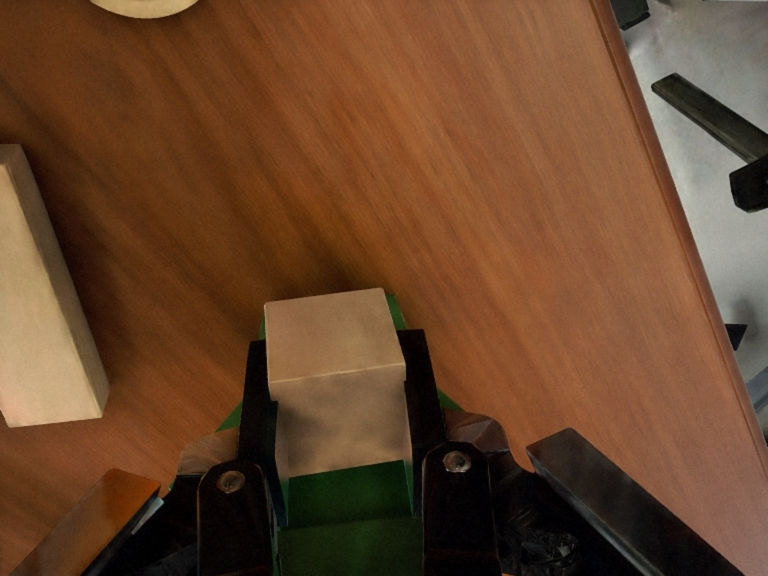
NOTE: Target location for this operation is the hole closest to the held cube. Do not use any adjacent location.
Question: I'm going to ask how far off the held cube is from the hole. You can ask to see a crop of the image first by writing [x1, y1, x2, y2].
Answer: [190, 256, 510, 576]
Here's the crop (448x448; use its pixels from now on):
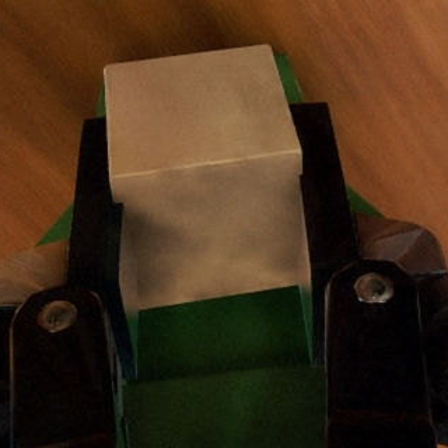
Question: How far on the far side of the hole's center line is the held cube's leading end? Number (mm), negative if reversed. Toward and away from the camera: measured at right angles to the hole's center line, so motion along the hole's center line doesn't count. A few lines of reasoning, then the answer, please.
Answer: Leading end at (209,235), hole at (211,293)
Gap along the axis ≈ 10.4 mm
Pushed straight in, it lands at (214,276)
Its miss has a component of 16.3 px away from the camera
Scale that way ≈ 4.33 px/mm
Offset = 16.3 / 4.33 = 3.8 mm
Final answer: 3.8
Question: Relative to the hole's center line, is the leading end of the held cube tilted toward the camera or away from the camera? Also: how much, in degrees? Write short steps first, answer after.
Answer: If it were straight, the held cube would be seen about 44° from end-on
It's seen about 45° from end-on
Its back end leans 45 - 44 = 1° away from the camera, so its leading end points toward the camera
Final answer: Toward, 1 deg
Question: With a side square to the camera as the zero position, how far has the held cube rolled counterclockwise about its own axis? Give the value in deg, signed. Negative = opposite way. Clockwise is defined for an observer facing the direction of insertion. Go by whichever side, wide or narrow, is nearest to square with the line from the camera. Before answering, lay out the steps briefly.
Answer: Across its leading end, its midline runs from (128,247) to (289,223)
Square to the camera, that would run from (127,244) to (290,225)
So it's rolled about 2° counterclockwise
Final answer: 2
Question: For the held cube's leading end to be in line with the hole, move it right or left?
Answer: Left
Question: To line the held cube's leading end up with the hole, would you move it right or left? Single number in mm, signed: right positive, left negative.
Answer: -1.0
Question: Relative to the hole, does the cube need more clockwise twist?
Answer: Yes.
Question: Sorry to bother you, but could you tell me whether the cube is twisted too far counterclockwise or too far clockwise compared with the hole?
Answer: Counterclockwise
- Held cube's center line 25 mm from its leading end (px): (197,121)
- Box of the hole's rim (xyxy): [115, 214, 316, 385]
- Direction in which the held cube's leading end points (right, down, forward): [0.04, 0.83, 0.56]
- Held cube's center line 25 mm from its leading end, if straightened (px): (196,123)
